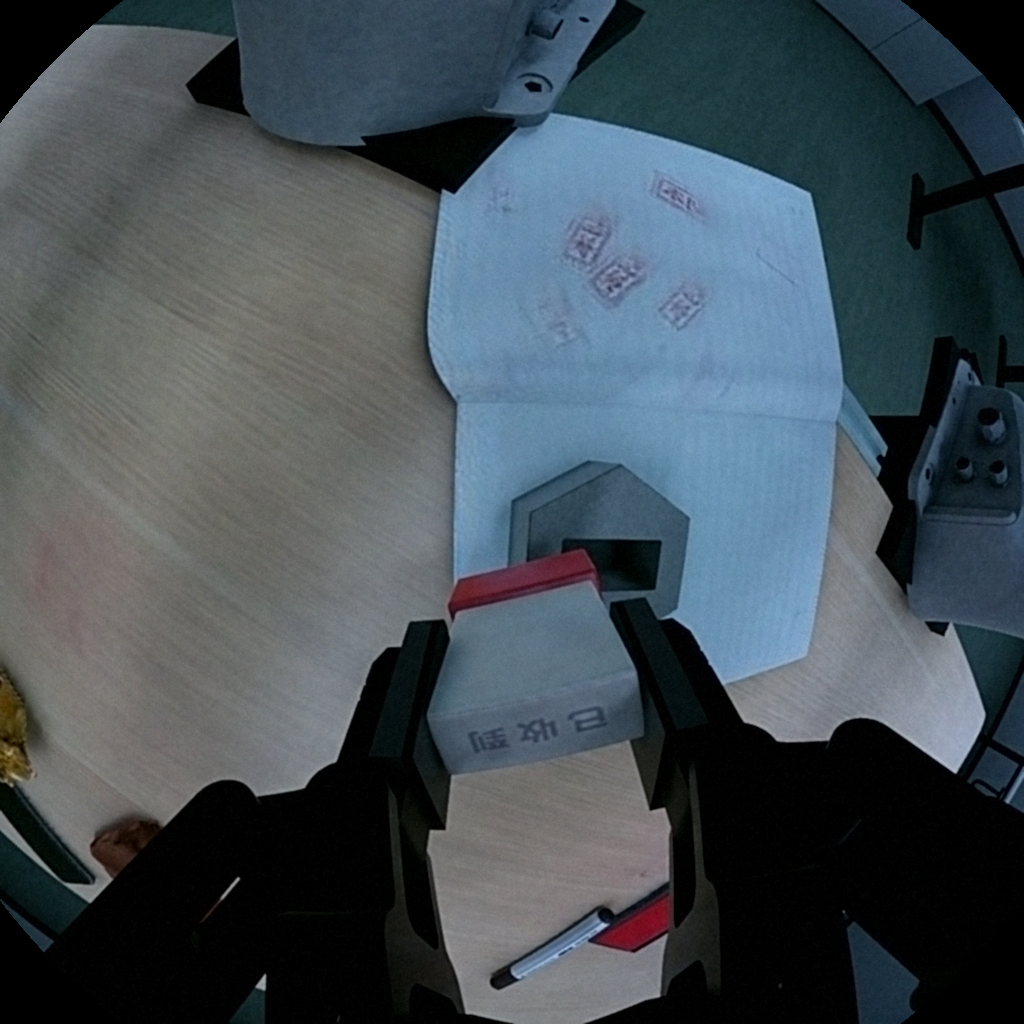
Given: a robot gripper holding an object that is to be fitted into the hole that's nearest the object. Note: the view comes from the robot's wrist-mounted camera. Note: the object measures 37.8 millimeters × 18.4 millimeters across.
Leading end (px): [527, 592]
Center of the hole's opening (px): [611, 565]
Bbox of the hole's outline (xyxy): [557, 538, 662, 592]
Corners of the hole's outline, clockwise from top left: [562, 538], [662, 540], [655, 590], [557, 592]
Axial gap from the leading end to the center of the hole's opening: 20 mm
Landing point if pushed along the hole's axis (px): [514, 573]
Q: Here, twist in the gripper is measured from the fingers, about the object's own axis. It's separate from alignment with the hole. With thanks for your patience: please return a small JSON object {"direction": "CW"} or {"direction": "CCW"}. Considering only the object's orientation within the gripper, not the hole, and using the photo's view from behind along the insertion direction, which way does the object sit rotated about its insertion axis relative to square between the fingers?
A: {"direction": "CCW"}
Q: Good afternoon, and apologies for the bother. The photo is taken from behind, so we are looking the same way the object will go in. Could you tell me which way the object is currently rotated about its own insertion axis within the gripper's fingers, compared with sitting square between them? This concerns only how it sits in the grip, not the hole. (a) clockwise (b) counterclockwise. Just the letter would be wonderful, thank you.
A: b
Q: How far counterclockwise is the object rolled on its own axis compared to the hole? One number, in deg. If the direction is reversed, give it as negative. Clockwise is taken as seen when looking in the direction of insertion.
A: +18
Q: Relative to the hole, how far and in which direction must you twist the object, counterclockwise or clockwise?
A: Twist it 18° clockwise.
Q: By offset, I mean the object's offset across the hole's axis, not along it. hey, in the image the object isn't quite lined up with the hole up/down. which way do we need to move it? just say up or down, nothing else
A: up
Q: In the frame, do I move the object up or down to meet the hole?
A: up
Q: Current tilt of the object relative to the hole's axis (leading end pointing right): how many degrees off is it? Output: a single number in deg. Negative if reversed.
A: +11
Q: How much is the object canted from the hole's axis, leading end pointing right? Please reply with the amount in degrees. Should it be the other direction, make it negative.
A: +11
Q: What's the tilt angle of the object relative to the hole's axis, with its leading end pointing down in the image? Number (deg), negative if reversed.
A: -1
